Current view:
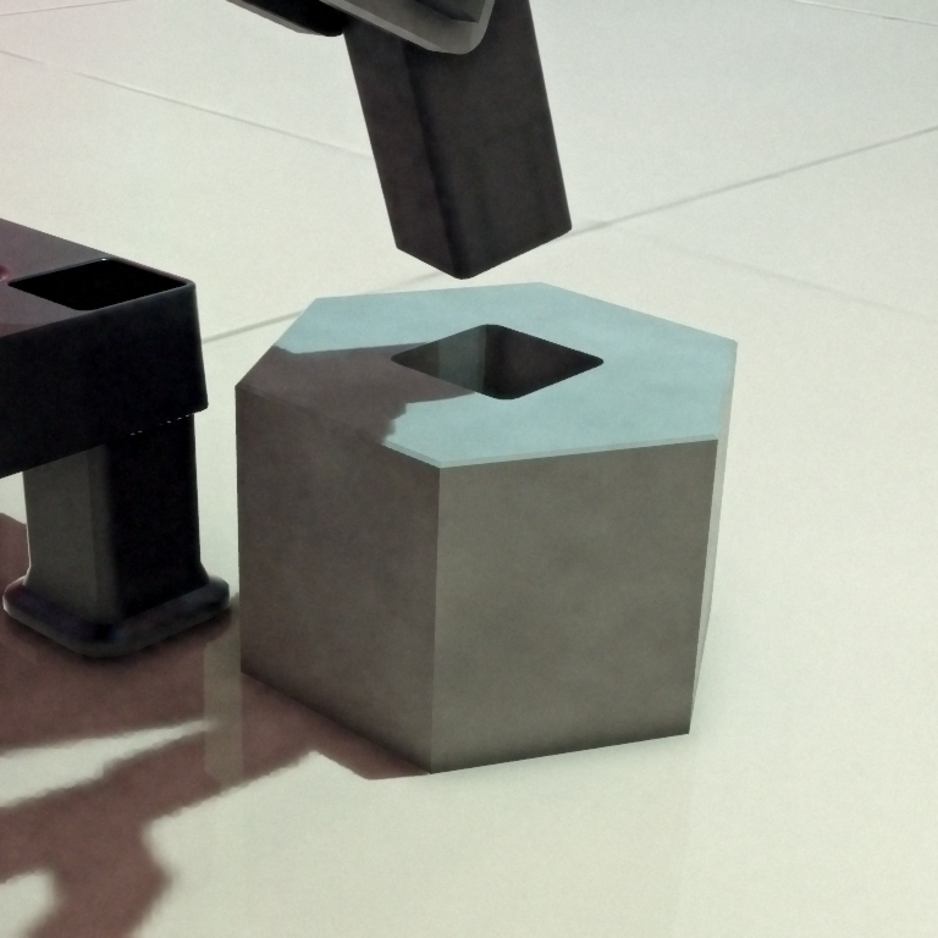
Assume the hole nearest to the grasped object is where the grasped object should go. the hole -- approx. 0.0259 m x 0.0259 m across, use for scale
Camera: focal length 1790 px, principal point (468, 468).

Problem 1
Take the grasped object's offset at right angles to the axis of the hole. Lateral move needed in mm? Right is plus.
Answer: 3.0 mm

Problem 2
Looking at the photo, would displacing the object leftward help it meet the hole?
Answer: No

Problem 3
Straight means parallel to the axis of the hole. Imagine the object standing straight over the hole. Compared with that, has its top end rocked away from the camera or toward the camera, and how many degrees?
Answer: Toward the camera, 8 degrees.

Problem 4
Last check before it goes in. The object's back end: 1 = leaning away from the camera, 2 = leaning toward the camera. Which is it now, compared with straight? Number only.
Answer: 2

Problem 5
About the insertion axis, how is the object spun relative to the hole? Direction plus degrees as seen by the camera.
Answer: CW 16°

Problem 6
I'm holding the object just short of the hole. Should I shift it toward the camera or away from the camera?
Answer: I should shift it away from the camera.

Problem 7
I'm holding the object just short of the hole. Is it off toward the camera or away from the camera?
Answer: It's off toward the camera.

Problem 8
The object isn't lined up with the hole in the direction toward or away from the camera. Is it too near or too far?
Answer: Too near

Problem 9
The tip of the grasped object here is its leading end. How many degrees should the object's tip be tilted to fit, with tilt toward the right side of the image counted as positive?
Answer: -13°

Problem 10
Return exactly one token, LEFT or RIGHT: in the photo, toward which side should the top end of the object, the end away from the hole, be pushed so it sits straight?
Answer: RIGHT
